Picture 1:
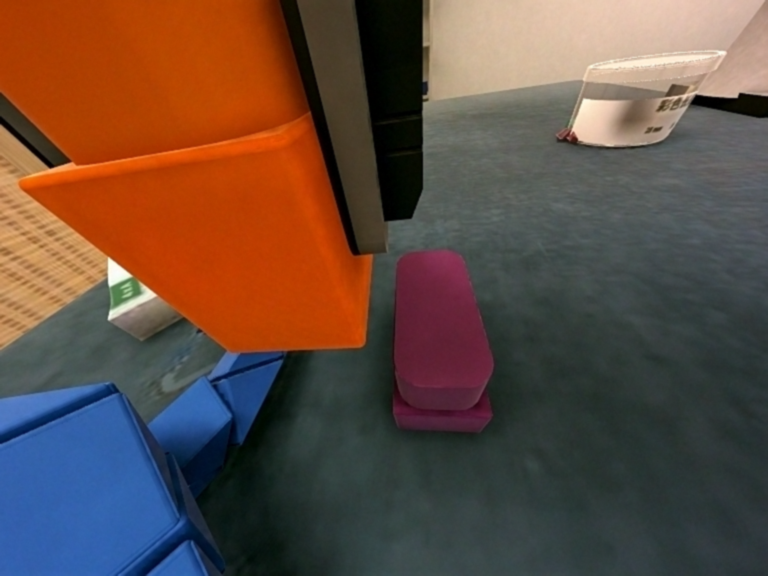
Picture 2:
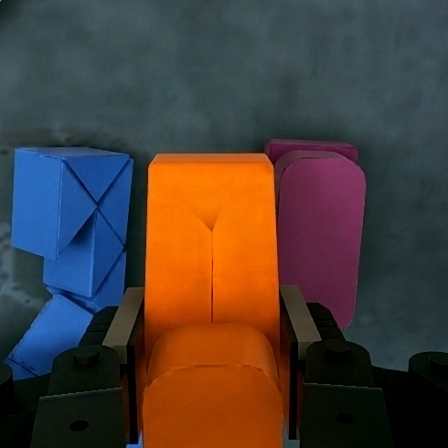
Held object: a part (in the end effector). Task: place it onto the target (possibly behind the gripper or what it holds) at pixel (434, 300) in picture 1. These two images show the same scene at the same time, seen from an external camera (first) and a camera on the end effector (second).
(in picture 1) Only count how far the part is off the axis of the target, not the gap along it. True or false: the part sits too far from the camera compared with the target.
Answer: True
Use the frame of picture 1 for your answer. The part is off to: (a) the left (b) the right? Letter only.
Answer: a
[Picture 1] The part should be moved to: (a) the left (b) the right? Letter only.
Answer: b
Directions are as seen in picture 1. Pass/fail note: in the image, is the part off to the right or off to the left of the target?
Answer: Off to the left
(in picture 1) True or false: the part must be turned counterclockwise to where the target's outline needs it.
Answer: False
